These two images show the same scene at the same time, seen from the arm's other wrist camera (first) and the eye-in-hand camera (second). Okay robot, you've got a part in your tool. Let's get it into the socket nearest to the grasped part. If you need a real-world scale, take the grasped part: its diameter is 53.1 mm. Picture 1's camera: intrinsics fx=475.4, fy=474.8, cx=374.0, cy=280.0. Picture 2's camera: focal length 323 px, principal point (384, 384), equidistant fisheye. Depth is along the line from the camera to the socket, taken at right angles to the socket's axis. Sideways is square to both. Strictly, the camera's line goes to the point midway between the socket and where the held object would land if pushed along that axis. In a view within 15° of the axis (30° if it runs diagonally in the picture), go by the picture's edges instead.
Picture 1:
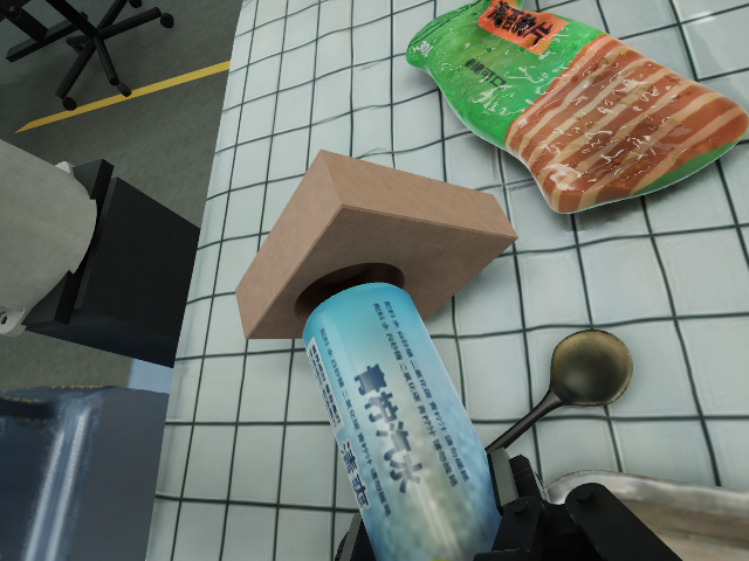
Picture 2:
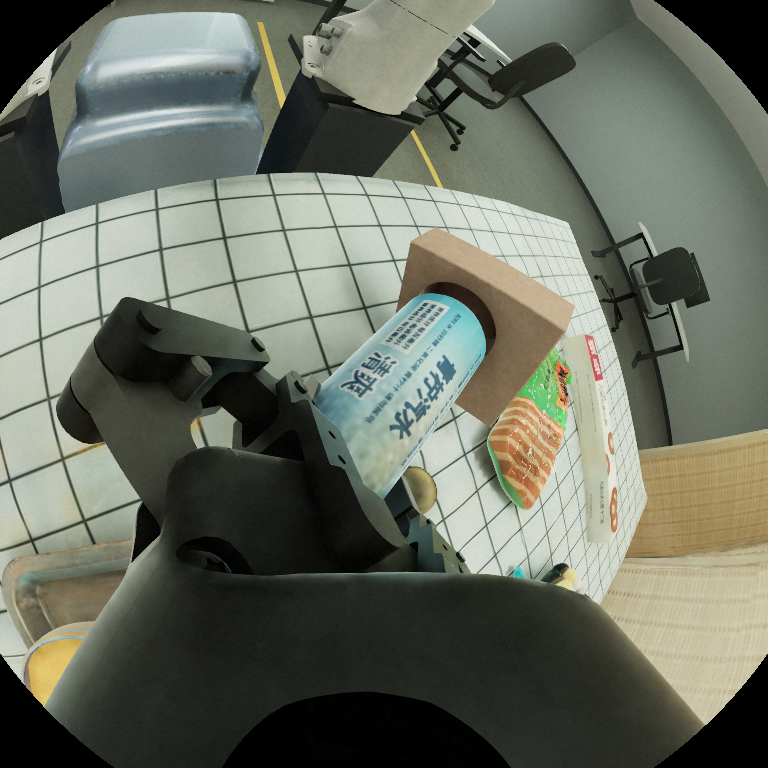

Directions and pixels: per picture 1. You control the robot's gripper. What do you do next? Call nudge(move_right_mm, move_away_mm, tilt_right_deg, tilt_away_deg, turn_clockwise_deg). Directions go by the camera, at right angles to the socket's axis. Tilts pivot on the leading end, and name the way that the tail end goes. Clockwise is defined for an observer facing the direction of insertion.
nudge(0.6, 0.3, -3, -1, 0)
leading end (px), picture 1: (354, 311)
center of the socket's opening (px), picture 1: (350, 297)
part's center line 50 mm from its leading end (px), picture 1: (395, 411)
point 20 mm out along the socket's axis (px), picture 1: (363, 333)
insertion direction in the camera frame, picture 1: [-0.31, -0.82, 0.49]
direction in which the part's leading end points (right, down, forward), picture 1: [-0.36, -0.80, 0.47]
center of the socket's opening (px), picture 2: (453, 323)
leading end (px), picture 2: (447, 329)
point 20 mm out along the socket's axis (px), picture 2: (436, 341)
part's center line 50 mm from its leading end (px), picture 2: (398, 385)
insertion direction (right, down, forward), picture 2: [0.60, -0.61, 0.52]
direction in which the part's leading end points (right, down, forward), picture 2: [0.59, -0.65, 0.49]
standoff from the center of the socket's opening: 8 mm
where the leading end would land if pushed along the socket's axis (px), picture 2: (453, 322)
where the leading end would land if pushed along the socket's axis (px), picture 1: (349, 297)
